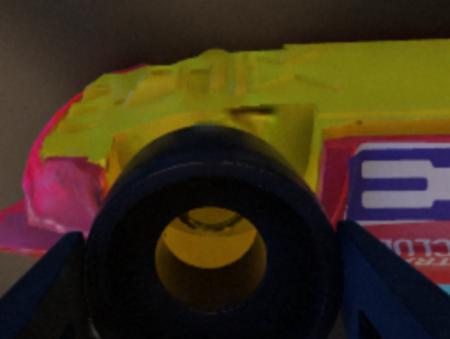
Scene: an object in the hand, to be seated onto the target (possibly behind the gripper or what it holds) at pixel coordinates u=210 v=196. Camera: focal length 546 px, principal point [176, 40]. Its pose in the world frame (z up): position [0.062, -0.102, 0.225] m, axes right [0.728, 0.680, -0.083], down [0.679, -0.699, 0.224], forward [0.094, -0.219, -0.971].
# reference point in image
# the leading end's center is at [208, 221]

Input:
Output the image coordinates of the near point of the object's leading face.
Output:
[212, 123]

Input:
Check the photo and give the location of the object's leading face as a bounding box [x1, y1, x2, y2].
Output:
[107, 123, 310, 314]

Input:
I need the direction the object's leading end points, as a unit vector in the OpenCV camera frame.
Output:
[0.03, -0.15, 0.99]

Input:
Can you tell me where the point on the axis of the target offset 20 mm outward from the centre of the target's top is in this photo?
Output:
[207, 246]

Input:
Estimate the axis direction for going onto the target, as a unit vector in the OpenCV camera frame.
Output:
[0.08, -0.22, 0.97]

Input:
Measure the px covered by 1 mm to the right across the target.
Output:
4.2

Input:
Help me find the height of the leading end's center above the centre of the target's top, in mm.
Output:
10.7 mm

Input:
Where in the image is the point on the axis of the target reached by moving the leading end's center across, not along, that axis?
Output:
[209, 221]

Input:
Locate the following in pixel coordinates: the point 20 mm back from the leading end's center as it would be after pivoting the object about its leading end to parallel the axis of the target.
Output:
[205, 281]

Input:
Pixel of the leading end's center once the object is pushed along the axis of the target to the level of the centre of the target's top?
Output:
[209, 197]

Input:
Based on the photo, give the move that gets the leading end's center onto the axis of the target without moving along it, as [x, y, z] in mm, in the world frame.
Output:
[0.0, 0.2, 0.0]

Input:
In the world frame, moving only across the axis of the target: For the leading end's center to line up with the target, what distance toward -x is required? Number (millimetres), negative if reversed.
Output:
0.0

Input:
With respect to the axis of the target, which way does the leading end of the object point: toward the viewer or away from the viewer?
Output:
Away

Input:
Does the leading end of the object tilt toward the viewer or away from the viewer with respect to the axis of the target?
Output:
Away
